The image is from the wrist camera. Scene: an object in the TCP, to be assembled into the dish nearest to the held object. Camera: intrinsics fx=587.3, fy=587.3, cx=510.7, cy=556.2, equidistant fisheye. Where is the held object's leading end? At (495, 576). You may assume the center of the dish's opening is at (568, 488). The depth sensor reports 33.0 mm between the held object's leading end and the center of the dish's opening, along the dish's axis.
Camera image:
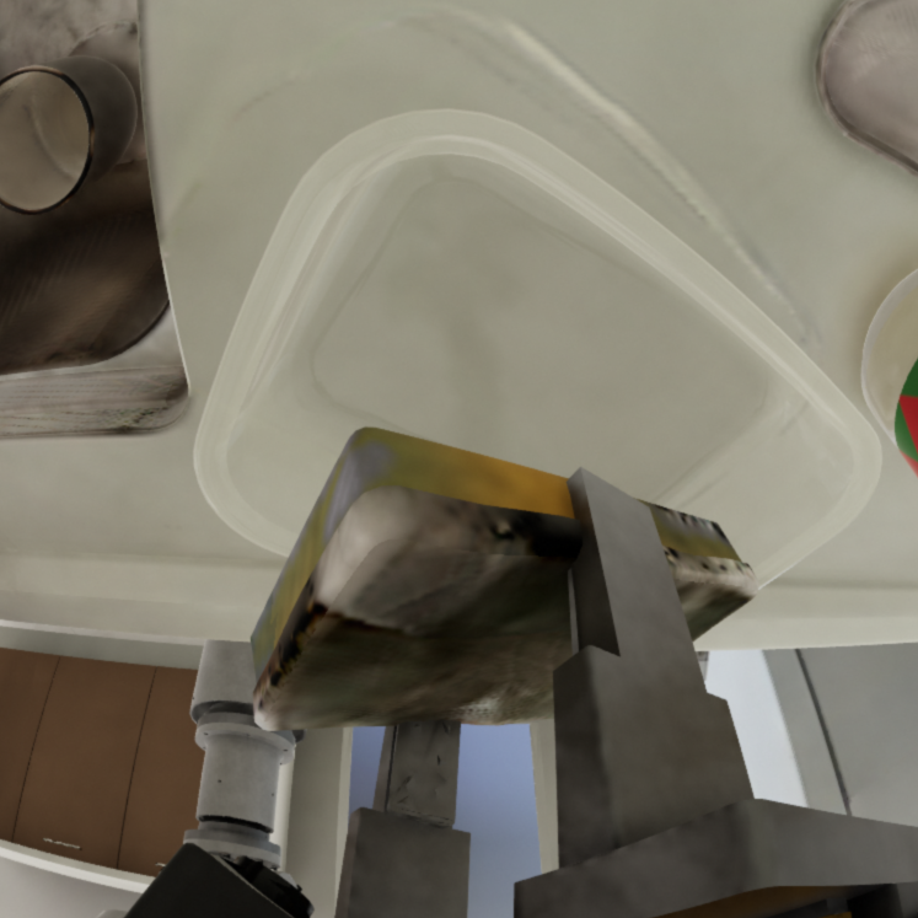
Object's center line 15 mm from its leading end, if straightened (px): (499, 637)
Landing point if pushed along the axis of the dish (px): (489, 469)
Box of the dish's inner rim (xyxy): [217, 146, 861, 647]
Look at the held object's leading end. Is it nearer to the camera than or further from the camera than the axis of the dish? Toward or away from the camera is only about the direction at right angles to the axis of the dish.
Nearer
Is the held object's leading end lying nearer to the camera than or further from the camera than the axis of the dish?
Nearer
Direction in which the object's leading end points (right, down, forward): [-0.29, -0.80, 0.52]
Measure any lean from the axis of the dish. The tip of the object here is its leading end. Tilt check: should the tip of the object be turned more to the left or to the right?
right
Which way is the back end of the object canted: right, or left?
It's canted right.
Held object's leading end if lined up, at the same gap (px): (586, 592)
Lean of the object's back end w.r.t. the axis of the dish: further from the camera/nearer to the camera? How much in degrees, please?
7 degrees further
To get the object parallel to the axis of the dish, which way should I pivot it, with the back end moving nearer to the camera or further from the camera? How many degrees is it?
7 degrees nearer
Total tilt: 14 degrees
